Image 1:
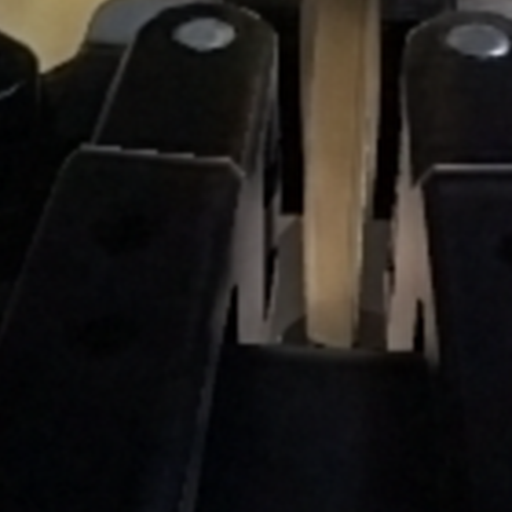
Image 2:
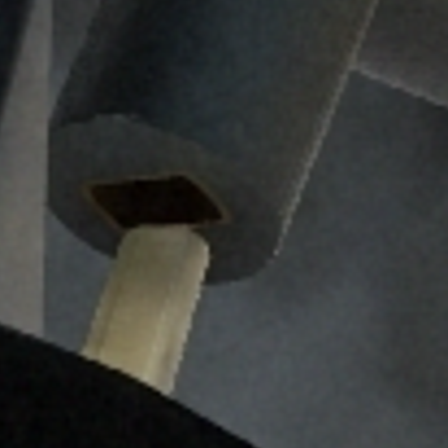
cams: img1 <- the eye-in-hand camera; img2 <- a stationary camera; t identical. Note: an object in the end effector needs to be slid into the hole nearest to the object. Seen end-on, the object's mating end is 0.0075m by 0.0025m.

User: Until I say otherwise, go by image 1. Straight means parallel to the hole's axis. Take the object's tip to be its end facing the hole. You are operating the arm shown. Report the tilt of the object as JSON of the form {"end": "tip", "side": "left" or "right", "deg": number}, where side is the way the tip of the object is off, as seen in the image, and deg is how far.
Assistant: {"end": "tip", "side": "right", "deg": 4}
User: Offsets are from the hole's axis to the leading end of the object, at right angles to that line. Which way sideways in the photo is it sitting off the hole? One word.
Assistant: left
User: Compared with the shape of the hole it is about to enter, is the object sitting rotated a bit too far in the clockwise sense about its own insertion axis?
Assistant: Yes
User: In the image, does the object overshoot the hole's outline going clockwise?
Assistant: Yes.
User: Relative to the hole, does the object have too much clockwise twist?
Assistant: Yes.
